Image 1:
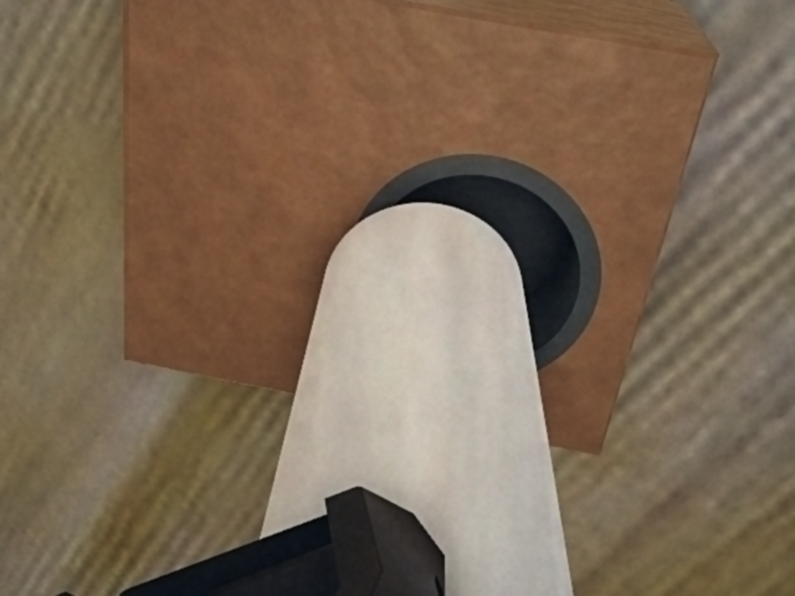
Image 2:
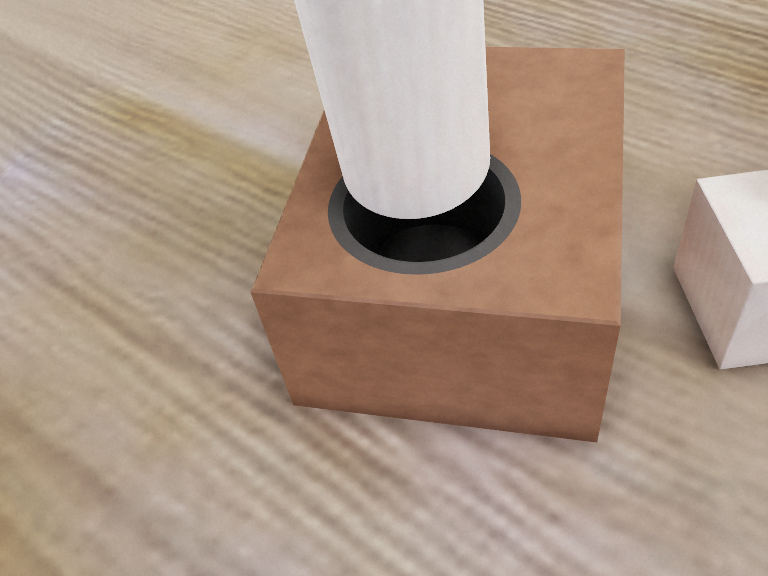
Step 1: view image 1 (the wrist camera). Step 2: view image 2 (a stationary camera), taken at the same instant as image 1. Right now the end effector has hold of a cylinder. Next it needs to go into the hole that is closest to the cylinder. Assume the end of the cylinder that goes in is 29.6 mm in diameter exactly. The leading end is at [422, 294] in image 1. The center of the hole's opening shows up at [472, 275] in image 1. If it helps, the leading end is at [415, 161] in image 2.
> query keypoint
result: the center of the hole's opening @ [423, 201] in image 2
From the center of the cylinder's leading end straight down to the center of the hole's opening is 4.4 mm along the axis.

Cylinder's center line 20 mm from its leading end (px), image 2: [403, 84]
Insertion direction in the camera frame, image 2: [0.11, 0.64, 0.76]
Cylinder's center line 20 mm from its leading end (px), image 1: [419, 366]
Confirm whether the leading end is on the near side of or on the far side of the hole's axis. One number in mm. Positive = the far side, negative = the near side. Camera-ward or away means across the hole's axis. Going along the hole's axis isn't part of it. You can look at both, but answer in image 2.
+7.1
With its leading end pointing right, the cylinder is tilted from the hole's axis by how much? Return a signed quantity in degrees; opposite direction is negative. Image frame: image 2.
+2
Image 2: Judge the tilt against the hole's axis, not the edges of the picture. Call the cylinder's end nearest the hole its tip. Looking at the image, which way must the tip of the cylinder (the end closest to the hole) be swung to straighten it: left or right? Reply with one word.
left
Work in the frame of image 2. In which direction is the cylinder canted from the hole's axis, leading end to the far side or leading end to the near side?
Far side
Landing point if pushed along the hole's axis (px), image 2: [417, 178]
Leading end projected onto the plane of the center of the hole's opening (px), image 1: [426, 281]
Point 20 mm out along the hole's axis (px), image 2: [415, 120]
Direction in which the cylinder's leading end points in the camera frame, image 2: [0.14, 0.55, 0.82]
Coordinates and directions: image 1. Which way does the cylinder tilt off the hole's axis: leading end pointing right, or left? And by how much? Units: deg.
Left, 6 degrees
